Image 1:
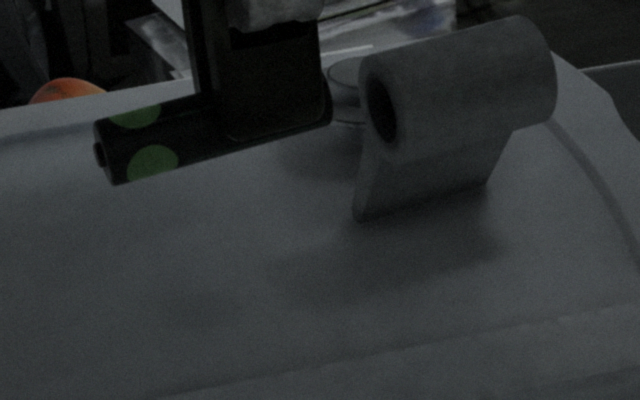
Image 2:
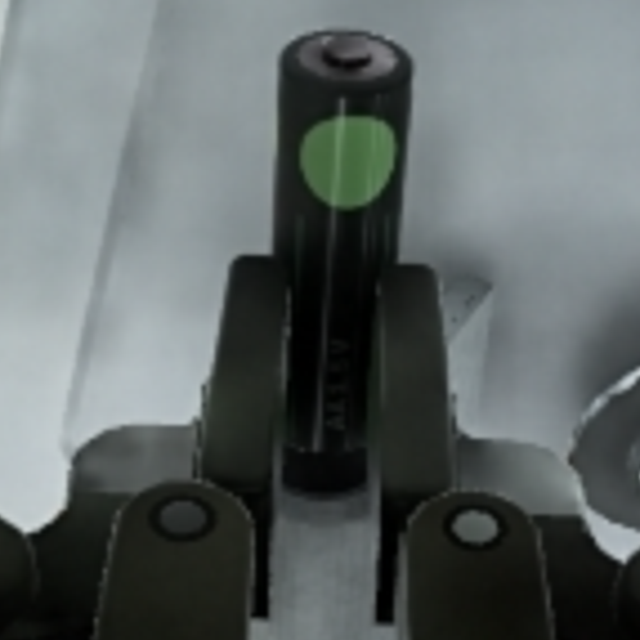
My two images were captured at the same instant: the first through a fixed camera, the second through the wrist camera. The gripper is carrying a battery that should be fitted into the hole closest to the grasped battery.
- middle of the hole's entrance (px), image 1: (381, 110)
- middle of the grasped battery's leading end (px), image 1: (322, 93)
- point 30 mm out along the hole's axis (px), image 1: (256, 145)
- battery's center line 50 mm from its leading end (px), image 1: (99, 155)
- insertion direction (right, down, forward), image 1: [0.92, -0.28, 0.28]
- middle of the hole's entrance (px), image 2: (321, 453)
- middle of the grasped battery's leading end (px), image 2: (325, 418)
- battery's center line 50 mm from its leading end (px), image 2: (347, 51)
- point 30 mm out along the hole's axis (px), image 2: (332, 271)
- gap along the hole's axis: 14 mm
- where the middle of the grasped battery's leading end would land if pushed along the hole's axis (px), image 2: (320, 496)
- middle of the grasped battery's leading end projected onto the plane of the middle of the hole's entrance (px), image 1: (378, 78)
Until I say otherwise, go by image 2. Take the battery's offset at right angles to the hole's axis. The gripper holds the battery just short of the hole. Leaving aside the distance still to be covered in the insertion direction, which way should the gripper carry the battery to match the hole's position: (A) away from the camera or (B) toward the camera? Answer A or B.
A
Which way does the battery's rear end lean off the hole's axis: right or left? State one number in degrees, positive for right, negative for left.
0
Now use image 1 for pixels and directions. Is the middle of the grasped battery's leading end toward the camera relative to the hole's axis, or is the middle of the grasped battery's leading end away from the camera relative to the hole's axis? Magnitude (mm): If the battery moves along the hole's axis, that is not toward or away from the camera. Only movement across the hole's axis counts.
toward, 4 mm
